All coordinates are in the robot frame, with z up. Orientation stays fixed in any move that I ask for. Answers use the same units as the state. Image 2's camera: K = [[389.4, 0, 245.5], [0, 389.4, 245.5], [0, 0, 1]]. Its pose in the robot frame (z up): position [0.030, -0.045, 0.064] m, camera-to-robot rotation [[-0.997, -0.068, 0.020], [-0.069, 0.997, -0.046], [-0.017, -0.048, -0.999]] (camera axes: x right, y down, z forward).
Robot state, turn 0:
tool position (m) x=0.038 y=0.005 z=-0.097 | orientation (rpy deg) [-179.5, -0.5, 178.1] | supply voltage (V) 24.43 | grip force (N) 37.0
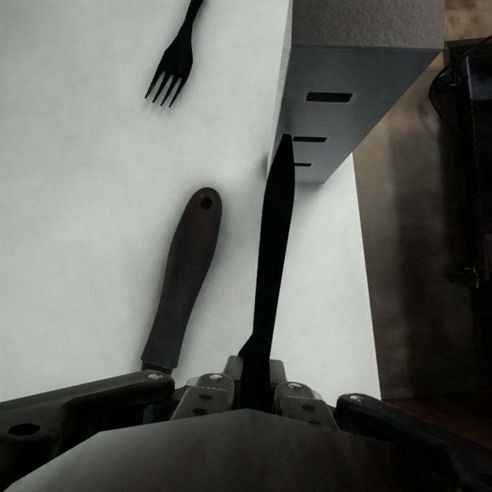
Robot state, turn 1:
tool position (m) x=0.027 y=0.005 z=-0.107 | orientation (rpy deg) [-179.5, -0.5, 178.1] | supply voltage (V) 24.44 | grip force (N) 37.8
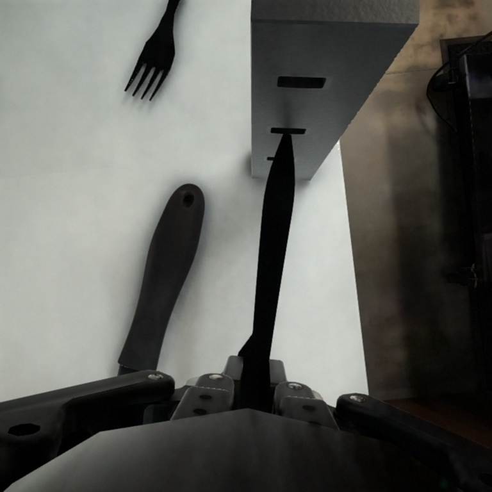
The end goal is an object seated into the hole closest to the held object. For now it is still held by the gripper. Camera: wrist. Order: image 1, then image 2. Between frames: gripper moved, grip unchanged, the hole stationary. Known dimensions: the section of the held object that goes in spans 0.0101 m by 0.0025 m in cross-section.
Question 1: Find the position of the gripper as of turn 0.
x=0.038 y=0.005 z=-0.097
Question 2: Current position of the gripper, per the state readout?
x=0.027 y=0.005 z=-0.107
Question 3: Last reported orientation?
[-179.5, -0.5, 178.1]
